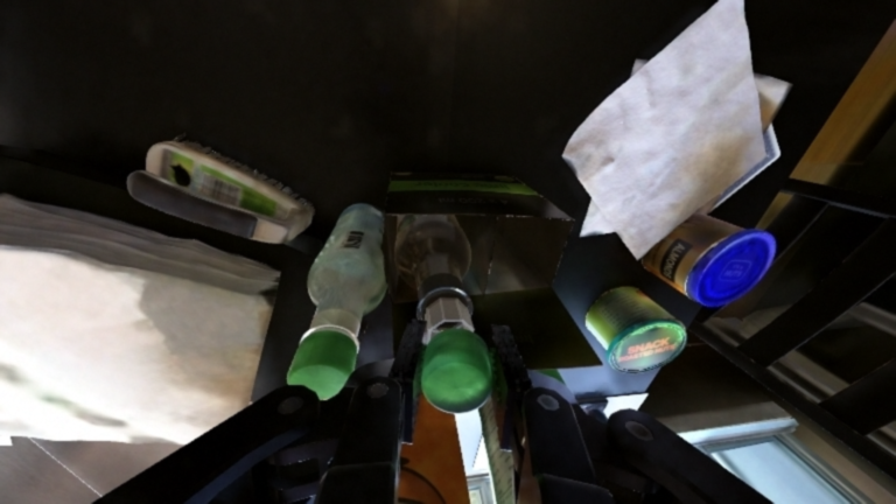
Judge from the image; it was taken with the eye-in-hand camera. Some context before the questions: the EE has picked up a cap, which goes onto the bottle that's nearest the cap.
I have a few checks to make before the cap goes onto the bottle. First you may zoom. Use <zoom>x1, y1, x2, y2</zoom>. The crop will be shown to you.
<zoom>380, 310, 510, 440</zoom>
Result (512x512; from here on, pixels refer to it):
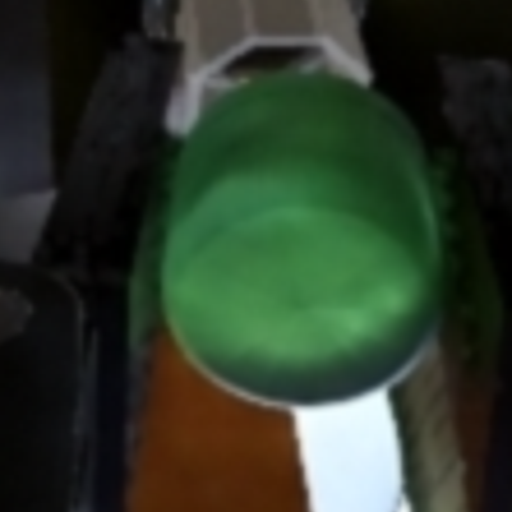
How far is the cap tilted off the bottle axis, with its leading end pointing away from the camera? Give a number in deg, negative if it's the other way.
13
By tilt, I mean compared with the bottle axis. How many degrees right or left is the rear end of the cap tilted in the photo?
8° left.
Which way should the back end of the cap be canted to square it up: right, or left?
It should be canted right.
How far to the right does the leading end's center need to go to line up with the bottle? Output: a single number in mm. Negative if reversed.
-1.0
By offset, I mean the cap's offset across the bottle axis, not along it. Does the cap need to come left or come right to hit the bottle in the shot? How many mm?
Left, 1.0 mm
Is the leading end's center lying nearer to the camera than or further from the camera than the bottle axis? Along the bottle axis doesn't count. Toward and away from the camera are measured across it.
Further
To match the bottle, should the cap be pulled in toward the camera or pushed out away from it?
Pulled in
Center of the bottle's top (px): (277, 105)
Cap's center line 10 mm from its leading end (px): (303, 249)
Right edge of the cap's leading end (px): (427, 160)
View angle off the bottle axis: 47°
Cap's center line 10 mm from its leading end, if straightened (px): (321, 263)
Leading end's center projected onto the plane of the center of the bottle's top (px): (293, 135)
